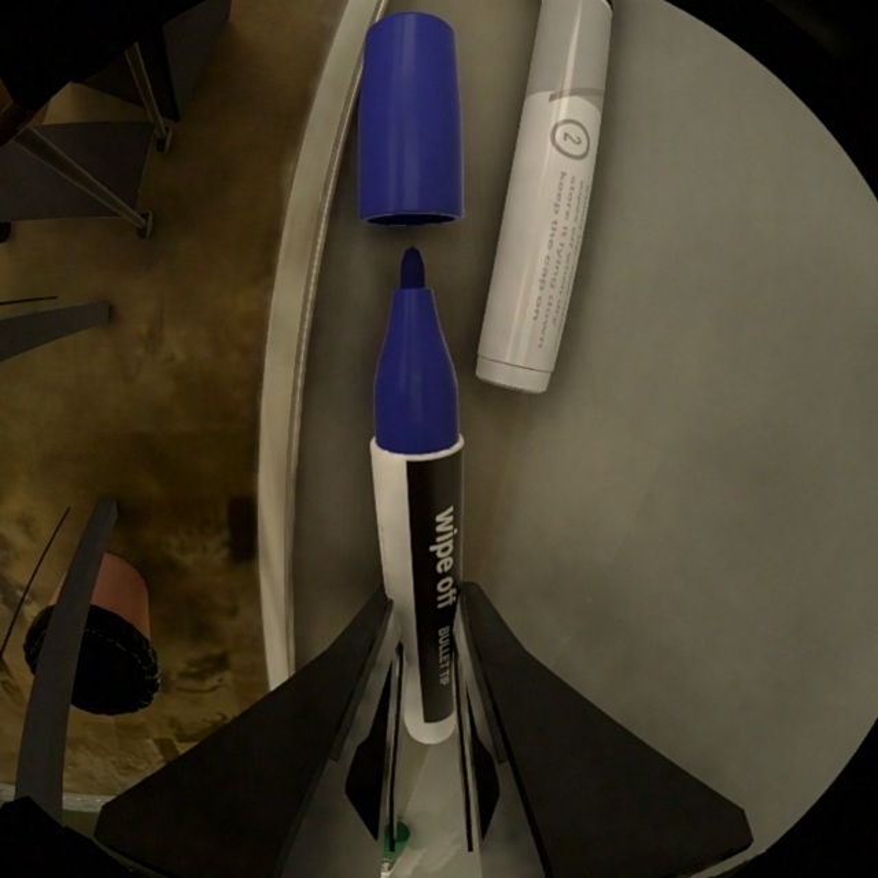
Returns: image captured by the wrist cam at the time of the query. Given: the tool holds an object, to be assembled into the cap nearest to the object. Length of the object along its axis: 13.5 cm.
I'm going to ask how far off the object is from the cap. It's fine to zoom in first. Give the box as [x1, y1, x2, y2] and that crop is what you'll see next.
[320, 190, 560, 430]
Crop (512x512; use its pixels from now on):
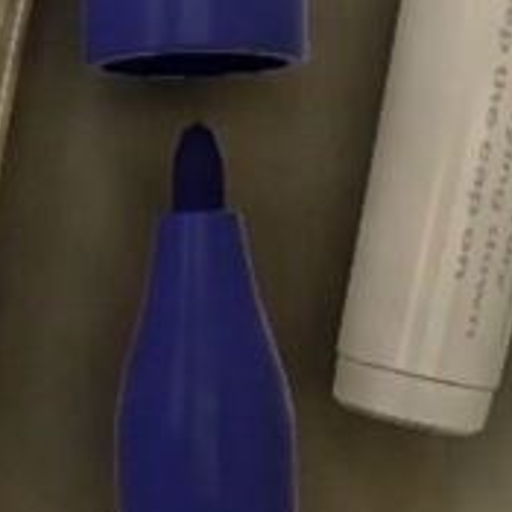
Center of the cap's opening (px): (195, 64)
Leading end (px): (196, 120)
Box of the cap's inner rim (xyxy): [99, 51, 289, 74]
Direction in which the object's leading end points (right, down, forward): [-0.01, -0.93, -0.37]
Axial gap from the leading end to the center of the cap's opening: 4.8 mm
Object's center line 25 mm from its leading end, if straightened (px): (203, 422)
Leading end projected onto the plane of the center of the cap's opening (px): (195, 61)
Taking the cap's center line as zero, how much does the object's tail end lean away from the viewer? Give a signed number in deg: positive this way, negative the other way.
-2
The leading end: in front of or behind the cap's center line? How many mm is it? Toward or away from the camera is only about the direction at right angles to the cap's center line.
In front, 1.8 mm
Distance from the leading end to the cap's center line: 1.8 mm
